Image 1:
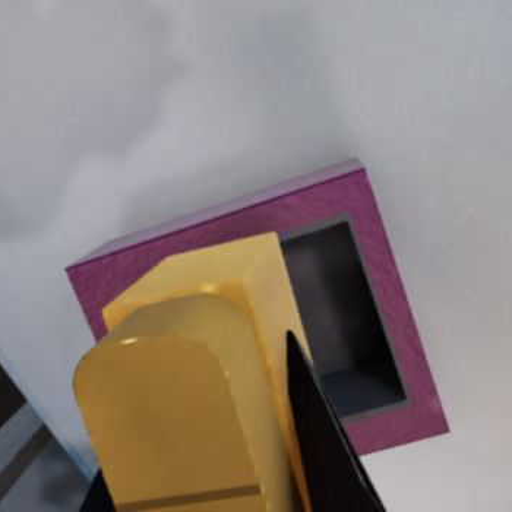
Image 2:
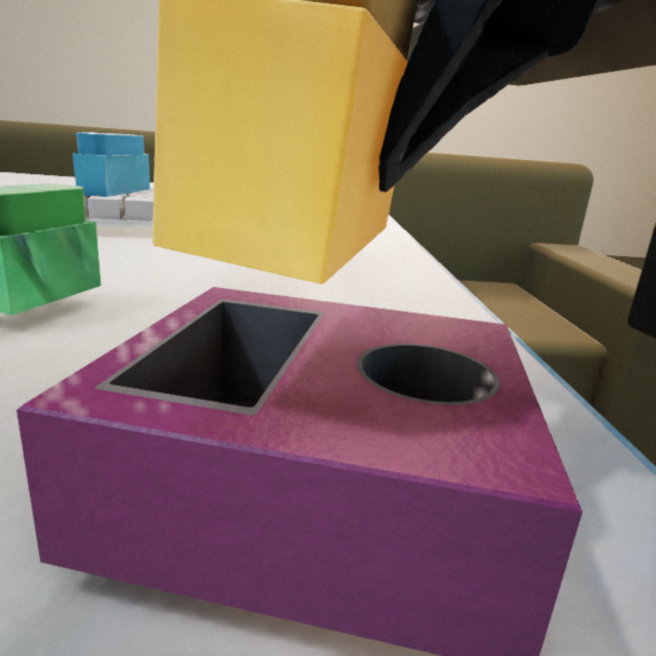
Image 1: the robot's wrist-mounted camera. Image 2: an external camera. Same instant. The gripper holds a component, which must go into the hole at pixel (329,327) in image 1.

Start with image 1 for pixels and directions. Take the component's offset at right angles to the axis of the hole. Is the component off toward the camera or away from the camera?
toward the camera

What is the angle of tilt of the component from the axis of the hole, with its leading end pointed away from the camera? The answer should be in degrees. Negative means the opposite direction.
-1

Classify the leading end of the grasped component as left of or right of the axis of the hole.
left

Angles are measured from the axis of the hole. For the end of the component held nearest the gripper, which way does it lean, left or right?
left

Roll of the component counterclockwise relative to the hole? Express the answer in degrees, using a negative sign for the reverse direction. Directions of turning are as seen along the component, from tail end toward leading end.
-4

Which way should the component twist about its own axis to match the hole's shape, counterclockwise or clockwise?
counterclockwise
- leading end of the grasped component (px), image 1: (252, 352)
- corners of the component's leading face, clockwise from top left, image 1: (165, 256), (275, 230), (335, 445), (230, 461)
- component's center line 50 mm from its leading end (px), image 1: (197, 472)
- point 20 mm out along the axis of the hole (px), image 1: (330, 353)
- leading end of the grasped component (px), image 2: (295, 235)
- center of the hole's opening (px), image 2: (234, 342)
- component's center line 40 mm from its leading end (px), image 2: (322, 27)
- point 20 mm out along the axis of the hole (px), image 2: (234, 269)
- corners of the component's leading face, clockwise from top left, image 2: (150, 245), (278, 206), (386, 228), (323, 285)
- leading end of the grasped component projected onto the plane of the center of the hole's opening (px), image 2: (288, 371)
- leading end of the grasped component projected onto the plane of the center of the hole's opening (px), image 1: (263, 309)

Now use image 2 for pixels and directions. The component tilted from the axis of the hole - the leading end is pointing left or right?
left

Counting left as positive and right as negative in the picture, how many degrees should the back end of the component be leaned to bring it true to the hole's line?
4°
